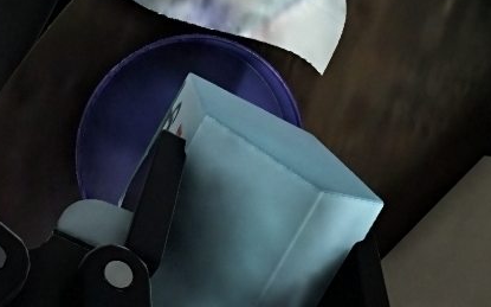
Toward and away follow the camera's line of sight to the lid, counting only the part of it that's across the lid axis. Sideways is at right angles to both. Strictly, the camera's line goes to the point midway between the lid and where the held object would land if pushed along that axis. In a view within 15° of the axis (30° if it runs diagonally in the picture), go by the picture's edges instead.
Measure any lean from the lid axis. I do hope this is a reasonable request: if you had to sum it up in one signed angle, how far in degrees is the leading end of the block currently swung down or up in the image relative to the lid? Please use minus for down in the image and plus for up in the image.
+16°
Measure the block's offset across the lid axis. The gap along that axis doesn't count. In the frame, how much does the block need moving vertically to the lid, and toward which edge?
2.7 mm, toward the top edge
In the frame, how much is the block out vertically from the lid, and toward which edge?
2.7 mm, toward the bottom edge
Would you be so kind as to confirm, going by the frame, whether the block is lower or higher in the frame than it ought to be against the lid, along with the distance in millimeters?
Lower, 2.7 mm
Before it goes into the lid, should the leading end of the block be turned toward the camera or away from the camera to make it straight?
toward
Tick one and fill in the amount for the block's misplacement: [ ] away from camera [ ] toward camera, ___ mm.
Toward camera, 2.2 mm
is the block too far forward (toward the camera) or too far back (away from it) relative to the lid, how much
too far forward, 2.2 mm
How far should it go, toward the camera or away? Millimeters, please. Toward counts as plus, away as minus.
-2.2 mm
